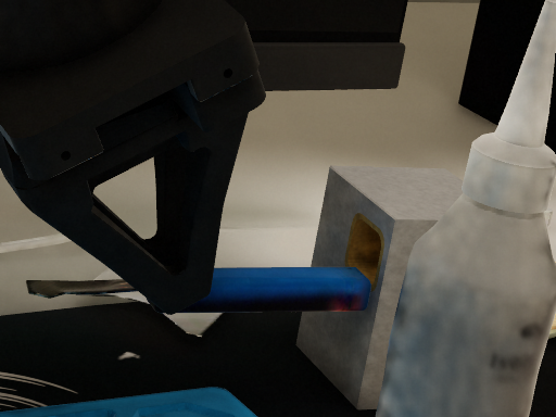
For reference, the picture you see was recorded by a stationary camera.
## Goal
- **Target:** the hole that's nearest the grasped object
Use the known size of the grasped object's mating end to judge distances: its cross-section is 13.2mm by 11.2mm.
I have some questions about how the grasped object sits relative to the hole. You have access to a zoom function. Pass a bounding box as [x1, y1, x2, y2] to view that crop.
[200, 170, 420, 390]
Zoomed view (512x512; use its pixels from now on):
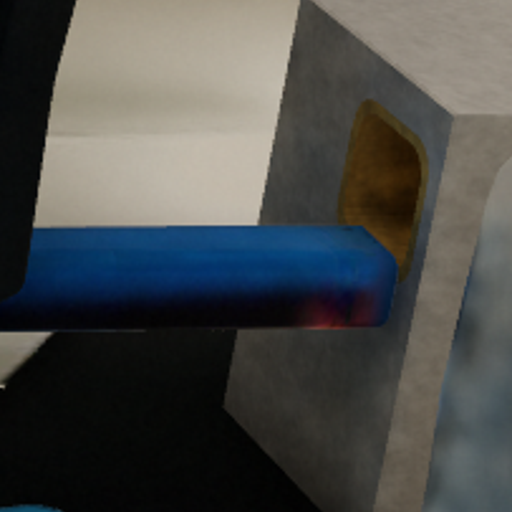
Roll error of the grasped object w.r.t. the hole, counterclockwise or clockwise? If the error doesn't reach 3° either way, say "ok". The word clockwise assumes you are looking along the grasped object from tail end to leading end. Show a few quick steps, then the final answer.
Across its leading end, its midline runs from (372, 311) to (387, 239)
Matched to the hole, that would run from (372, 311) to (387, 239)
So it's rolled about 0°
Answer: ok
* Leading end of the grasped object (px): (380, 275)
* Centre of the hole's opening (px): (382, 188)
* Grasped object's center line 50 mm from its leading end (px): (44, 279)
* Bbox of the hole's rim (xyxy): [344, 113, 420, 267]
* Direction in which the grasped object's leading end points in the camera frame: [0.89, 0.01, 0.45]
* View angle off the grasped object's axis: 61°
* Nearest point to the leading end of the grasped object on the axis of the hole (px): (378, 188)
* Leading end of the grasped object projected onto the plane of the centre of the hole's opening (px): (384, 275)
